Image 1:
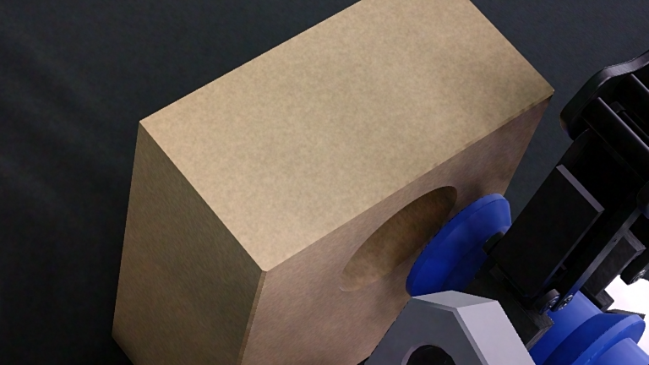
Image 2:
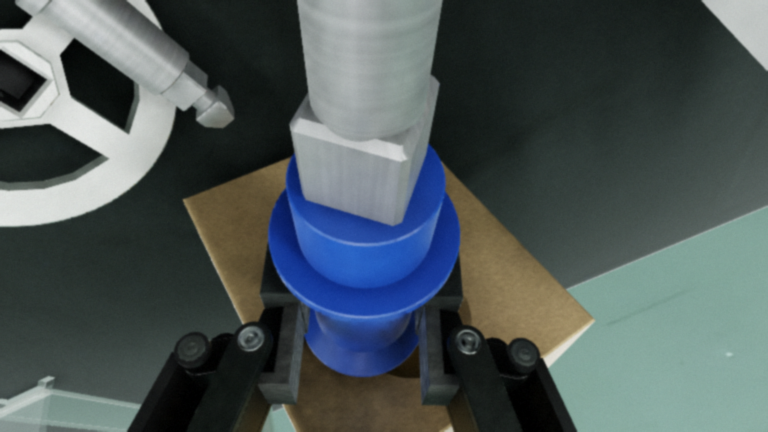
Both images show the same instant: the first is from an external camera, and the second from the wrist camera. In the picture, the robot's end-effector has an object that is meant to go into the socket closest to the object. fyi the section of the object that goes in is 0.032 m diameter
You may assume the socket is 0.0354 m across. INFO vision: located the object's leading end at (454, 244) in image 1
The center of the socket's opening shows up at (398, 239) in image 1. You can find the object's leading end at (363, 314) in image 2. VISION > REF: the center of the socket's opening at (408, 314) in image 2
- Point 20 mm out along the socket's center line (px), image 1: (454, 303)
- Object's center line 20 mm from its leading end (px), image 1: (514, 301)
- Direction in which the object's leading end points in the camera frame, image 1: [-0.67, -0.65, 0.37]
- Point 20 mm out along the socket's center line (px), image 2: (416, 279)
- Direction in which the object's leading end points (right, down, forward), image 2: [-0.05, 0.53, 0.85]
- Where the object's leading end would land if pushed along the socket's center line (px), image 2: (363, 325)
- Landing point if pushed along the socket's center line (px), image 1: (434, 222)
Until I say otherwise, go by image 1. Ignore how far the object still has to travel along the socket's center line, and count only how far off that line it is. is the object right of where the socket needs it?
yes
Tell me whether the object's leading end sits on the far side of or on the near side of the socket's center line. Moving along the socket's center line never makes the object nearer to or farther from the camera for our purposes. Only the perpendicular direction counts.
Far side
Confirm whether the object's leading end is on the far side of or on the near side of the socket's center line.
Far side
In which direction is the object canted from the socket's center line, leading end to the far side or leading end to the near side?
Far side
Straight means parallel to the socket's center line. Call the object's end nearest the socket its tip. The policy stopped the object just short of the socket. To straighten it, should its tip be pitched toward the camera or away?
Its tip should be pitched toward the camera.
